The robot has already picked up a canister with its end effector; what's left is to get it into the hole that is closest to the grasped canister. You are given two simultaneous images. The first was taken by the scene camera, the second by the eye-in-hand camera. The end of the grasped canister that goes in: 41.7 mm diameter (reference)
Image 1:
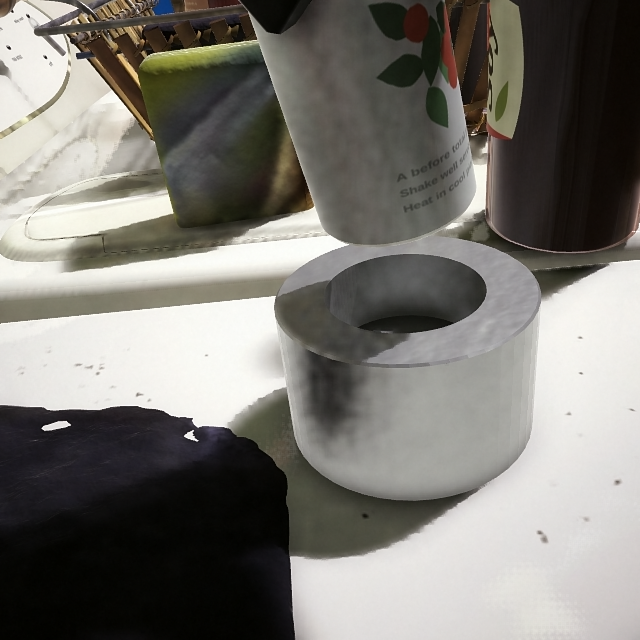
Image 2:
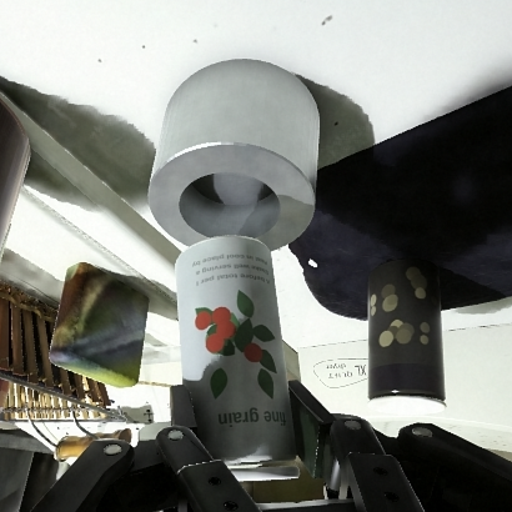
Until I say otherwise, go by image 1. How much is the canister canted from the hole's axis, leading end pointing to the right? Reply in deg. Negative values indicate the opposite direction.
10
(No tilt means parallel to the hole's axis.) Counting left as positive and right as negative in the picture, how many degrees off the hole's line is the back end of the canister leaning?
10°
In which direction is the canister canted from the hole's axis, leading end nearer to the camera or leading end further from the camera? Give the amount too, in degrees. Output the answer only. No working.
further, 7 deg
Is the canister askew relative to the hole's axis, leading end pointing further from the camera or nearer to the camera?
further
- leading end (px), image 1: x=397, y=206
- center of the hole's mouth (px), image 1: x=403, y=289
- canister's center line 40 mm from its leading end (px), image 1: x=361, y=56
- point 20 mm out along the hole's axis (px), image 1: x=400, y=224
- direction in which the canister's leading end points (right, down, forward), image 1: [0.28, 0.76, 0.59]
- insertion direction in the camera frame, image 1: [0.11, 0.85, 0.51]
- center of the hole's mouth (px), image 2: x=228, y=210
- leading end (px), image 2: x=222, y=259
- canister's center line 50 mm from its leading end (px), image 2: x=231, y=371
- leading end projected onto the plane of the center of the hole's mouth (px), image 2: x=229, y=211
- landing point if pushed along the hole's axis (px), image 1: x=402, y=289
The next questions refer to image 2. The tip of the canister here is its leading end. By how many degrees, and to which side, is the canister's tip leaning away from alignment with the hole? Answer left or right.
11 degrees, left
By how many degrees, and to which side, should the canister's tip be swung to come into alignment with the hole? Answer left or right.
11 degrees, right
